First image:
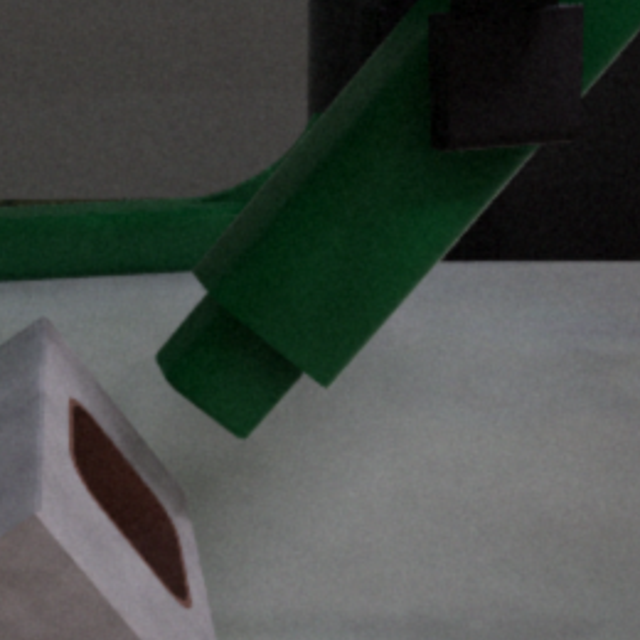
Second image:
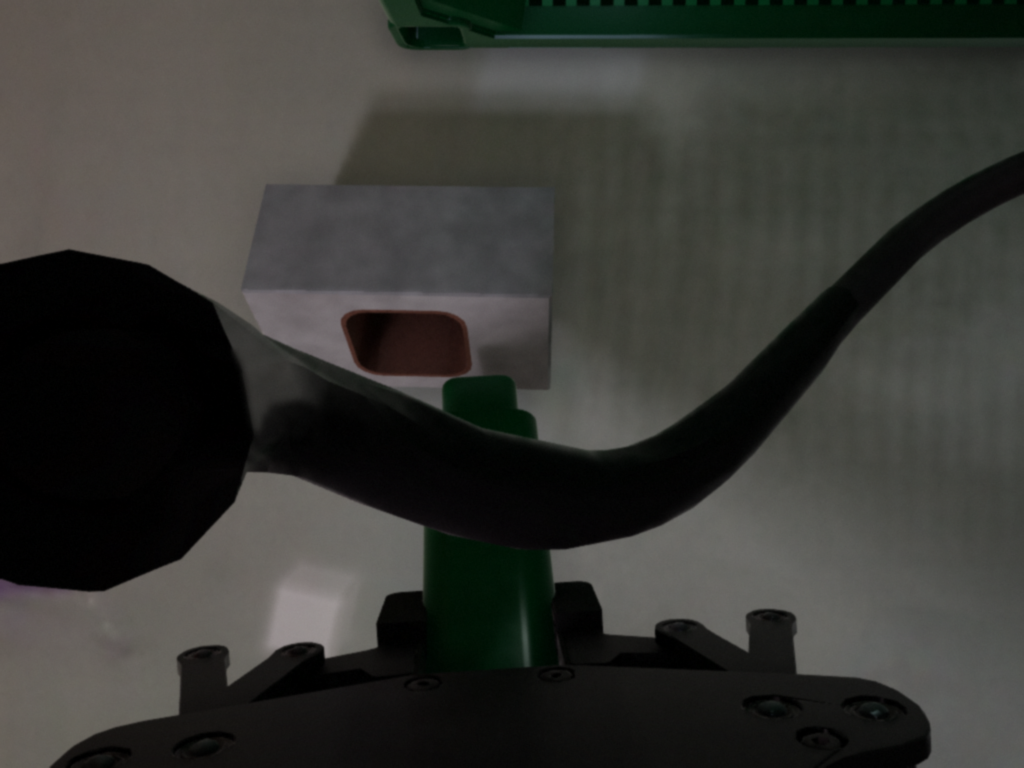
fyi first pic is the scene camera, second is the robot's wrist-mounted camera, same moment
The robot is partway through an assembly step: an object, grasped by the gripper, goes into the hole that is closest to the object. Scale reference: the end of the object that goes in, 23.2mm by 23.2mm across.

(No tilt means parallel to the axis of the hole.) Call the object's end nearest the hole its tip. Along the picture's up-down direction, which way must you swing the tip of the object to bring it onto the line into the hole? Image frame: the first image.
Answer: Upward

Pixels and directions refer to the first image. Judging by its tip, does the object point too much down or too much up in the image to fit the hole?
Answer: down

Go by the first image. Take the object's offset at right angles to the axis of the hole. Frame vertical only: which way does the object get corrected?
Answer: Toward the bottom

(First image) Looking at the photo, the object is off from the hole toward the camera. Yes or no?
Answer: No

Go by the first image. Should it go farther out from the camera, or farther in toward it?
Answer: Farther in toward the camera, 16.1 mm.
